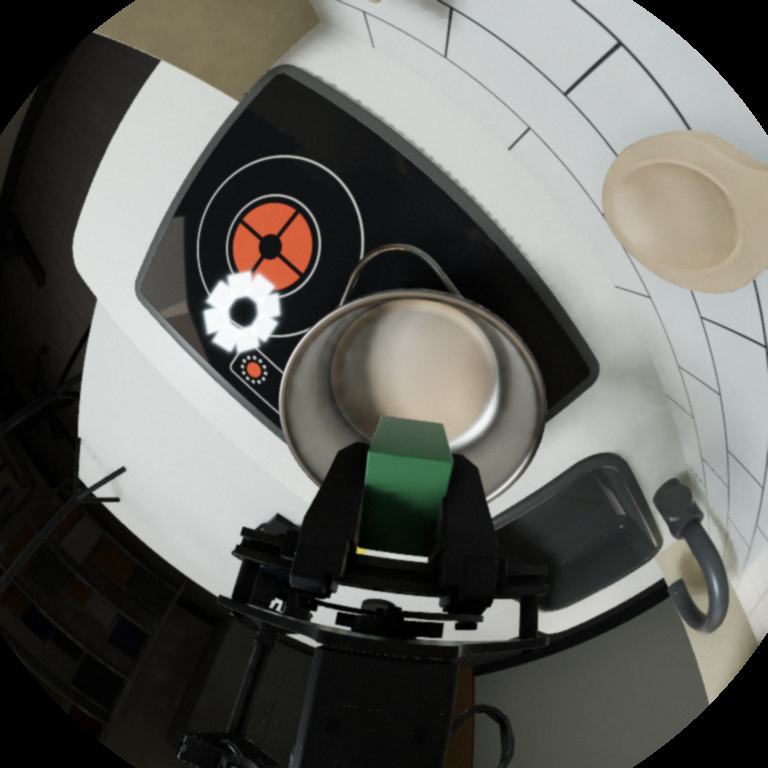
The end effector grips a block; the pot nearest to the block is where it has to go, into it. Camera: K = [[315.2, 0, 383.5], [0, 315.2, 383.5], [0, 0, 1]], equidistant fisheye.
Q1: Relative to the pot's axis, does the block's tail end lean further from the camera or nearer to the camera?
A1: Nearer
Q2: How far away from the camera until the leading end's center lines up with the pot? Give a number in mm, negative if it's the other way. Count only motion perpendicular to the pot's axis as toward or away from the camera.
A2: -8
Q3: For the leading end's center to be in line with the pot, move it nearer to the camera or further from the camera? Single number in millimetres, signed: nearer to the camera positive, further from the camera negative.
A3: 8
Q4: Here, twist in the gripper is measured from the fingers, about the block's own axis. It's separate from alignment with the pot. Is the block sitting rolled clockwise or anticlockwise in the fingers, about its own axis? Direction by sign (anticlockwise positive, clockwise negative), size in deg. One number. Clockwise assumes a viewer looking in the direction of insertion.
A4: -0.2
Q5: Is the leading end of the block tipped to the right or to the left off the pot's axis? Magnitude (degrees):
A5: 0.6° left
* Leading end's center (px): (406, 461)
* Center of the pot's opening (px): (410, 432)
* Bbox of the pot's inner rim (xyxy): [284, 296, 540, 519]
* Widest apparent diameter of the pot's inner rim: 256 px
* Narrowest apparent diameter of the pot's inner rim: 221 px
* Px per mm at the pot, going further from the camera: 1.9
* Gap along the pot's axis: 10 mm
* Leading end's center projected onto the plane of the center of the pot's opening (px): (407, 447)
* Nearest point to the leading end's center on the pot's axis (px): (409, 445)
